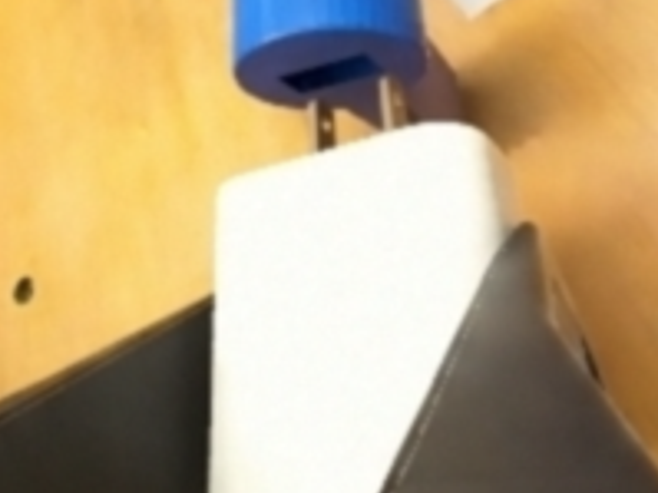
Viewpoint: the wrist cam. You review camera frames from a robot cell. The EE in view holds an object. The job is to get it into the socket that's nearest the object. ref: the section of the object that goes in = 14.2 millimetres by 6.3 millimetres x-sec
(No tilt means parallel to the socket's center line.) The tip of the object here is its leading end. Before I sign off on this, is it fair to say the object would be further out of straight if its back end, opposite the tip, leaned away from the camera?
No
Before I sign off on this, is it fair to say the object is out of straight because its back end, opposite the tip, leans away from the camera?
No
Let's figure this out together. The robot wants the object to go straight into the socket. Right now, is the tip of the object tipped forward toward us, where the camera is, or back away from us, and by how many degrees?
Back away from us, 7 degrees.
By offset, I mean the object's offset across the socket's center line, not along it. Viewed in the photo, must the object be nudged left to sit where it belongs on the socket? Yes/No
Yes
